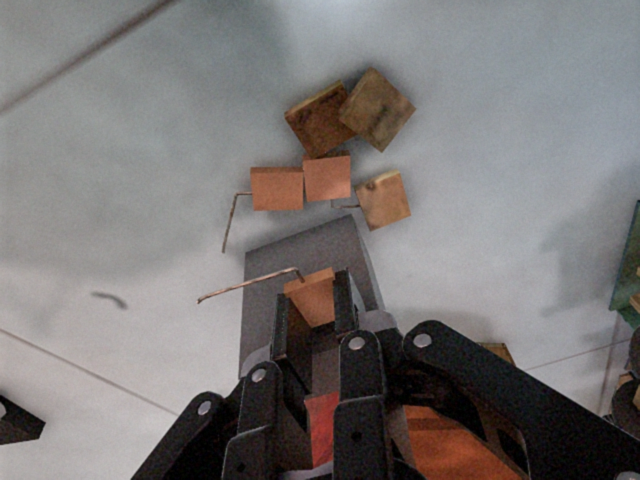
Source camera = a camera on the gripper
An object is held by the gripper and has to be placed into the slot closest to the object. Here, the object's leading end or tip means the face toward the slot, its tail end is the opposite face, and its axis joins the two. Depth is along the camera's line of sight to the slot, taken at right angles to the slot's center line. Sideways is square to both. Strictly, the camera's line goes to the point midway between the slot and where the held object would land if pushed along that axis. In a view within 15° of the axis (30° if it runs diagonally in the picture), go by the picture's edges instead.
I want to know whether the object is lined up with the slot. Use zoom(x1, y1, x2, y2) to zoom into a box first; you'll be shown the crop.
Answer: zoom(280, 250, 390, 360)
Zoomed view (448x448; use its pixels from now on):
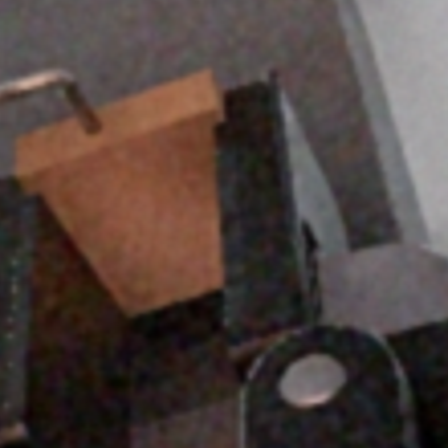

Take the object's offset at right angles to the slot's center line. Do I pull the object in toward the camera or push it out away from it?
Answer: Pull it in toward the camera, 1.8 mm.

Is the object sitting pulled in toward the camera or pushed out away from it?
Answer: Pushed out away from the camera, 1.8 mm.

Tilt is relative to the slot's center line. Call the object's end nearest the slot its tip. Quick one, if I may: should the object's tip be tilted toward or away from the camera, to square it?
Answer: Away

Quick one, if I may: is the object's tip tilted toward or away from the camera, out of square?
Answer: Toward

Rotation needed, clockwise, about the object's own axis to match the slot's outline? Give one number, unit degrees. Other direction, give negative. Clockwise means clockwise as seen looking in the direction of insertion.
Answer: -1

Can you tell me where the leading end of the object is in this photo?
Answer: (206, 271)

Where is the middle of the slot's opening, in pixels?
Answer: (222, 300)

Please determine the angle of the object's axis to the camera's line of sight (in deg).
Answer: 43°

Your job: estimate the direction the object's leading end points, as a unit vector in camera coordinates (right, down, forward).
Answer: [0.38, 0.71, 0.59]

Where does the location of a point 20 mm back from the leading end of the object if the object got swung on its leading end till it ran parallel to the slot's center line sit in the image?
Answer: (137, 164)

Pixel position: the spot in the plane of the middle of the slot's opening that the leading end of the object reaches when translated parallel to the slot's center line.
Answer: (217, 287)
